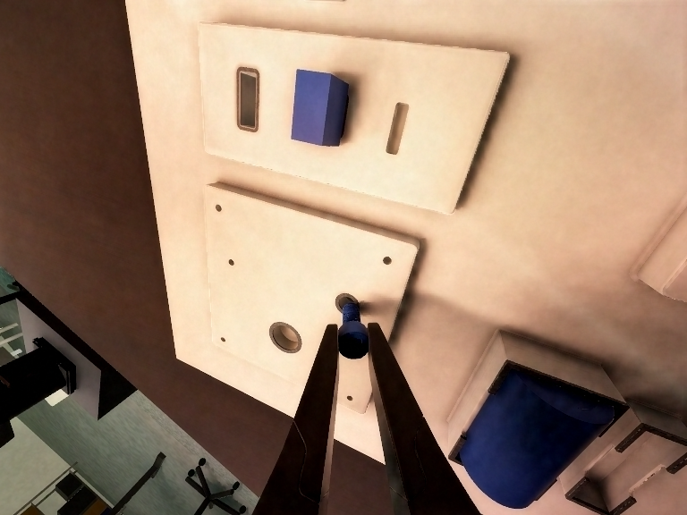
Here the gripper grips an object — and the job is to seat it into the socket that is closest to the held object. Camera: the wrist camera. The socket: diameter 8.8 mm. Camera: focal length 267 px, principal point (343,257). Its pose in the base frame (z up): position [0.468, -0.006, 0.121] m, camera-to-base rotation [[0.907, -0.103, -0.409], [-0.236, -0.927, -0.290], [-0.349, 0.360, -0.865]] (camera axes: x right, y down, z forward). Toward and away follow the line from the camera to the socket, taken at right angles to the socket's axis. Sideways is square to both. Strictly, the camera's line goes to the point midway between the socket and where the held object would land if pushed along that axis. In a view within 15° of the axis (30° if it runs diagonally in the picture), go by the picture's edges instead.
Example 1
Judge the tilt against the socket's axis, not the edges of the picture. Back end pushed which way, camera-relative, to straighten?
Away from the camera.

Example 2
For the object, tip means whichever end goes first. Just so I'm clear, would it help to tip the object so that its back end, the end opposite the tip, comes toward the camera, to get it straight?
No

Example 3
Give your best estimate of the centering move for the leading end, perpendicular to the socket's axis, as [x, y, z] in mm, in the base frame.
[-2.3, 1.9, 0.0]

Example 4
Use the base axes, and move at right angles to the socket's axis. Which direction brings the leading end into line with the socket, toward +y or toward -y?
+y

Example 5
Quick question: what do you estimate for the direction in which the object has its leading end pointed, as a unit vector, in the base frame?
[-0.38, 0.02, -0.93]

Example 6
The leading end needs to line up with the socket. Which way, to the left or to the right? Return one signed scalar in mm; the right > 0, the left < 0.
-3.0

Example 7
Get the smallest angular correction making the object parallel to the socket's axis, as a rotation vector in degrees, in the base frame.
[-1, -22, 0]

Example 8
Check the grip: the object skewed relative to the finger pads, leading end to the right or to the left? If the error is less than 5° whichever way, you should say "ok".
ok
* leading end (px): (350,310)
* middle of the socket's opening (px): (347,304)
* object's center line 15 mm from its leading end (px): (352,327)
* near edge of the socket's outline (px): (350,298)
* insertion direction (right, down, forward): [0.35, -0.36, 0.87]
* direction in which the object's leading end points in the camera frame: [-0.02, -0.31, 0.95]
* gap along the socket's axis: 2.1 mm
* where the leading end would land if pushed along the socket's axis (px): (352,307)
